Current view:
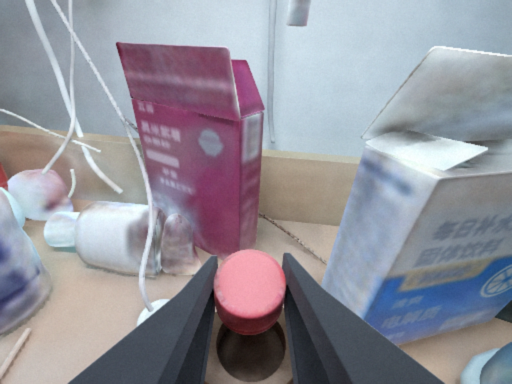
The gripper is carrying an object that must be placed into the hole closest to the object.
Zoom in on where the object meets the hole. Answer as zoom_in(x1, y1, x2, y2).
zoom_in(150, 214, 320, 384)
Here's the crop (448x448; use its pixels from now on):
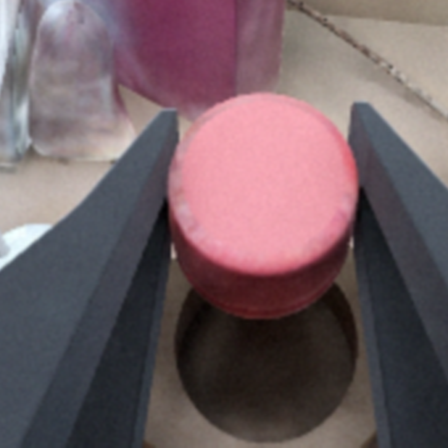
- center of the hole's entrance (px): (266, 333)
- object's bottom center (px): (261, 220)
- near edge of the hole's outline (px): (261, 443)
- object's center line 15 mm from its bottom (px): (263, 178)
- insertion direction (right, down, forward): [-0.05, 0.86, 0.51]
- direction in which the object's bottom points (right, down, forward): [-0.04, 0.76, 0.65]
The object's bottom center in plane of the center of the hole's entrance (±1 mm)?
no
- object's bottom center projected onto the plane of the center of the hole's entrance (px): (257, 299)
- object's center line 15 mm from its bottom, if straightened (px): (264, 165)
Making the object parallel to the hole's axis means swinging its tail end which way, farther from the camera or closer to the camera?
farther
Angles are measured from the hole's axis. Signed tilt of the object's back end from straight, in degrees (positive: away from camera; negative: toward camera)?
-10°
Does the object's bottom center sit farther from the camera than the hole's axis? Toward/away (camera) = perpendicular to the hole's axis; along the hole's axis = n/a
yes
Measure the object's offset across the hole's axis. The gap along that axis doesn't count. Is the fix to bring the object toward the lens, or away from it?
Toward the lens, 6.4 mm.
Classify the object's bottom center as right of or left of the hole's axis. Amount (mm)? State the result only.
left, 2.1 mm
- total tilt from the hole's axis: 10 deg
